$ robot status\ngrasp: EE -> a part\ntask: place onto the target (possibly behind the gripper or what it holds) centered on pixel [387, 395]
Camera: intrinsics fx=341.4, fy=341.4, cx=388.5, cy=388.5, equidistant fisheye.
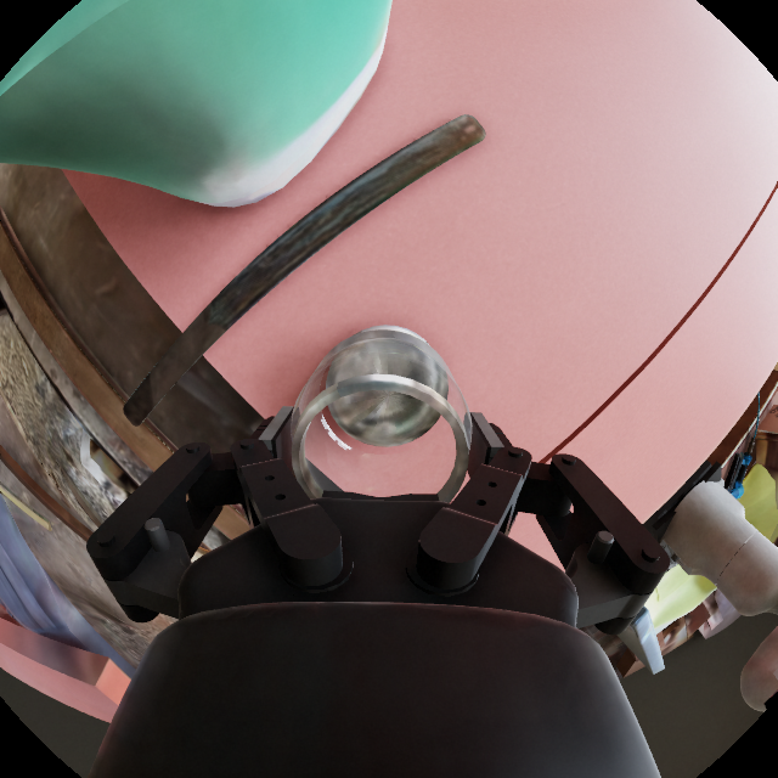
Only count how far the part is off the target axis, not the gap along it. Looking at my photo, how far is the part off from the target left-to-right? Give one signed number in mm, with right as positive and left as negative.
-2.9 mm
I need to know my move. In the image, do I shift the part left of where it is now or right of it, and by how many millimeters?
Right of it, 2.9 mm
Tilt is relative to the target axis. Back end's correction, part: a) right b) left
a
